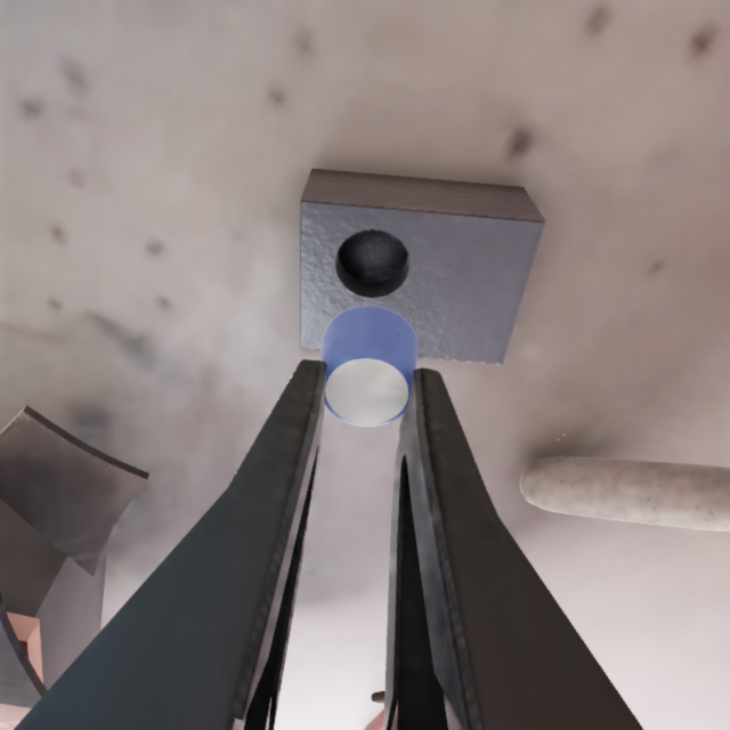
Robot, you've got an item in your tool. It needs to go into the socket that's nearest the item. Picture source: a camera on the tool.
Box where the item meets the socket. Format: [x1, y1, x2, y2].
[220, 150, 560, 490]
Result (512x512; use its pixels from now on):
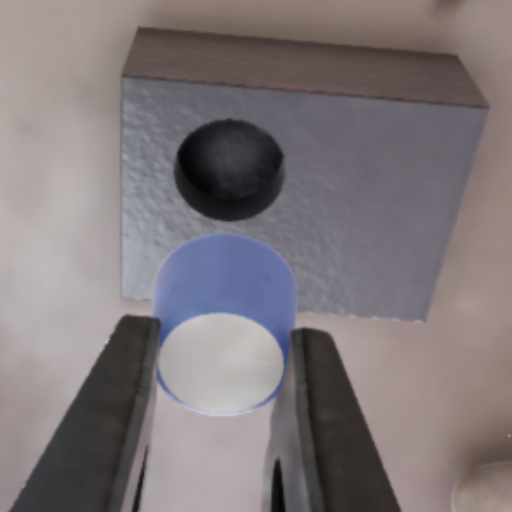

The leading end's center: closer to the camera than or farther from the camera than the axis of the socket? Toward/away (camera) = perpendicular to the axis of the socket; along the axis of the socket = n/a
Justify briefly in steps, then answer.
Leading end at (225, 296), socket at (229, 172)
Gap along the axis ≈ 47.6 mm
Pushed straight in, it lands at (230, 147)
Its miss has a component of 25.1 px closer to the camera
Scale that way ≈ 4.96 px/mm
Offset = 25.1 / 4.96 = 5.1 mm
So: Closer

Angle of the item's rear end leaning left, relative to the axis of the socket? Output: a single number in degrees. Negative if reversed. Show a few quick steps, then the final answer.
Leading end at (225, 296)
10 mm back along its center line: (222, 338)
If it were straight, that would be at (223, 341)
The difference has a component of 1.0 px left
At about 7.96 px/mm, that's 1.0 / 7.96 = 0.1 mm
Its rear end leans asin(0.1 / 10) = 1° that way, so its leading end points right
So: 1

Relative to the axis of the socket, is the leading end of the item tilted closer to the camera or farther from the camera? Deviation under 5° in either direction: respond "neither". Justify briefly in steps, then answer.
If it were straight, the item would be seen about 35° from end-on
It's seen about 32° from end-on
Its rear end leans 35 - 32 = 3° closer to the camera, so its leading end points farther from the camera
So: neither

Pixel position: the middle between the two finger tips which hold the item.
(221, 348)

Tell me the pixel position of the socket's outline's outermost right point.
(285, 174)

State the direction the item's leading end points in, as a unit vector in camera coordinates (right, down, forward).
[0.04, -0.56, 0.83]

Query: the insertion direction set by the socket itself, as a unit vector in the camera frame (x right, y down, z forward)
[0.03, -0.60, 0.80]
